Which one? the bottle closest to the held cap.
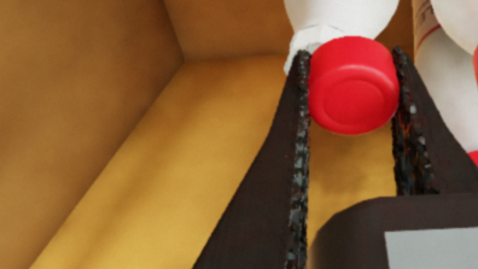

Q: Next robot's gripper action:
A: Tilt the held cap's back end 10° left, pivoting on its leading end. Move the held cap 10 mm left and 5 mm away from the camera. Then slide it straight on.

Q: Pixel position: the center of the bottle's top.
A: (318, 71)

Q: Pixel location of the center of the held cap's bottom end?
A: (350, 73)

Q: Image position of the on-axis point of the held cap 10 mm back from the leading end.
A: (352, 94)
